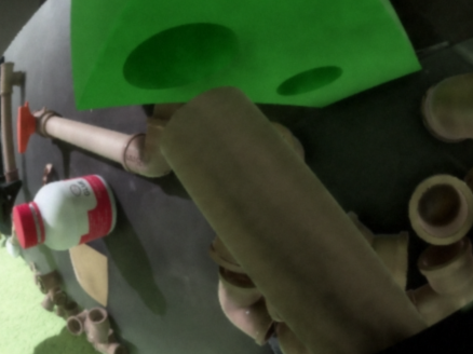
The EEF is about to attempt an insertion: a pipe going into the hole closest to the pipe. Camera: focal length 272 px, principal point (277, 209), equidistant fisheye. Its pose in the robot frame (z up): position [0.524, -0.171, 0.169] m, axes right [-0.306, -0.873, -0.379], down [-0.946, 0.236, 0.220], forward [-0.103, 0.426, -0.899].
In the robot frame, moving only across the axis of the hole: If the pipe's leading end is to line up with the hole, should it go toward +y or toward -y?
-y

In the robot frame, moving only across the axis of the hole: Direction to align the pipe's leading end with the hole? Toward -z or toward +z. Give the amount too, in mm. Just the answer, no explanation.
7.1 mm +z

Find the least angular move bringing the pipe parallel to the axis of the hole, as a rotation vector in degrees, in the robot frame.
[0, -3, -23]

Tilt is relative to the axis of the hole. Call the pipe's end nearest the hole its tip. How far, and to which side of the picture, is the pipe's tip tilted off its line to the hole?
17.4° to the left

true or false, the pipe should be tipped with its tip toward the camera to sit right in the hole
true

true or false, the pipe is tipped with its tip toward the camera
false

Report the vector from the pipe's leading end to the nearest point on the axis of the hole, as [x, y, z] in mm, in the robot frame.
[0.0, -3.8, 7.1]

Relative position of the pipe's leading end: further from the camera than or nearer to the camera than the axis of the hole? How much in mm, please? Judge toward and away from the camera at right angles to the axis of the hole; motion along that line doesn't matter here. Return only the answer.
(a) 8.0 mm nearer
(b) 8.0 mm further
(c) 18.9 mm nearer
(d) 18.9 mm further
b

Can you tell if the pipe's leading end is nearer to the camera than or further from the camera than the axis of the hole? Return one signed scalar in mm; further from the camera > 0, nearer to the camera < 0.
+8.0

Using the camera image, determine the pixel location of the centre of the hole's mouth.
(182, 60)

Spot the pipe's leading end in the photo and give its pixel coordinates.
(204, 124)

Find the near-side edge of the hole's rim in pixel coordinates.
(173, 27)

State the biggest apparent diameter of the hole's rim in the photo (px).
121

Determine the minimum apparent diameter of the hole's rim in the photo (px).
58

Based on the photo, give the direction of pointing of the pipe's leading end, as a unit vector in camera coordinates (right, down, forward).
[-0.61, -0.78, 0.11]

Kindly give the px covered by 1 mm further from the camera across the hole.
1.9

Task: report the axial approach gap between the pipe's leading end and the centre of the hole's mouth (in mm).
15.7

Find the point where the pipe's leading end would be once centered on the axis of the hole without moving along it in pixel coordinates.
(197, 117)

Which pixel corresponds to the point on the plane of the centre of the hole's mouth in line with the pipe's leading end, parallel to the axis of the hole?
(189, 73)

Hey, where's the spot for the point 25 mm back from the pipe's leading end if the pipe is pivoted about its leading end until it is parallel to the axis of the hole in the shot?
(233, 217)
